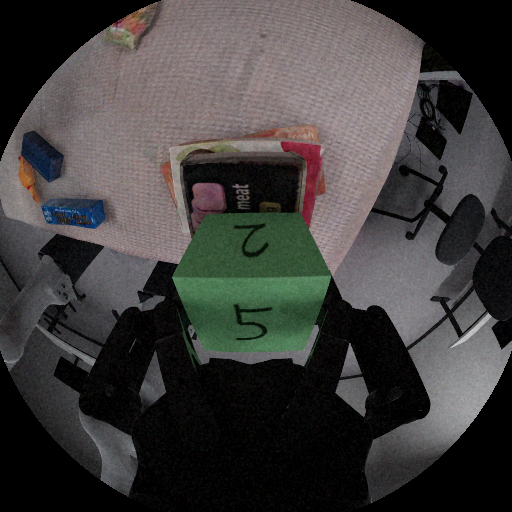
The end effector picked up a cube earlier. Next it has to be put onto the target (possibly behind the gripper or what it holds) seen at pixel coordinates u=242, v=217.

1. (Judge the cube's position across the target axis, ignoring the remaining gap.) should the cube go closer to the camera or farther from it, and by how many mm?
closer to the camera, 27 mm
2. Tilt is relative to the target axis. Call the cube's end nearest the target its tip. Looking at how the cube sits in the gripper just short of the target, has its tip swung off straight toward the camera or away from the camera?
Its tip has swung 3.5° away from the camera.
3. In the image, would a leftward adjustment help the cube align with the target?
Yes
